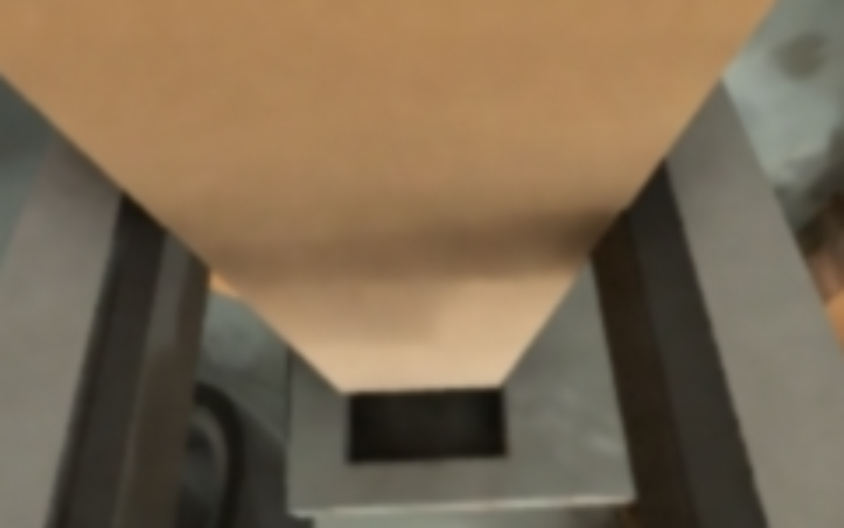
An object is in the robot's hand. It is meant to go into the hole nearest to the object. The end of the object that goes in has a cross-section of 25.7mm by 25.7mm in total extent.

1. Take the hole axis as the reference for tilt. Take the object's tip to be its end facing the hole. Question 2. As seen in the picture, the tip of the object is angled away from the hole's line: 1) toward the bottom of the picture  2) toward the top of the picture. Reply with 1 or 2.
2
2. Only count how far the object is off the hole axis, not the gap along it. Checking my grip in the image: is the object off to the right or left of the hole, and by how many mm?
Left, 1 mm
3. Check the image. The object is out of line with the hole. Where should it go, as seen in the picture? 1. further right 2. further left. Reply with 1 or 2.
1
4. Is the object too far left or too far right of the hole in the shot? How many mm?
Left, 1 mm
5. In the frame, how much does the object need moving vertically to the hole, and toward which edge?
10 mm, toward the bottom edge
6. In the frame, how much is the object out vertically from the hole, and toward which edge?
10 mm, toward the top edge
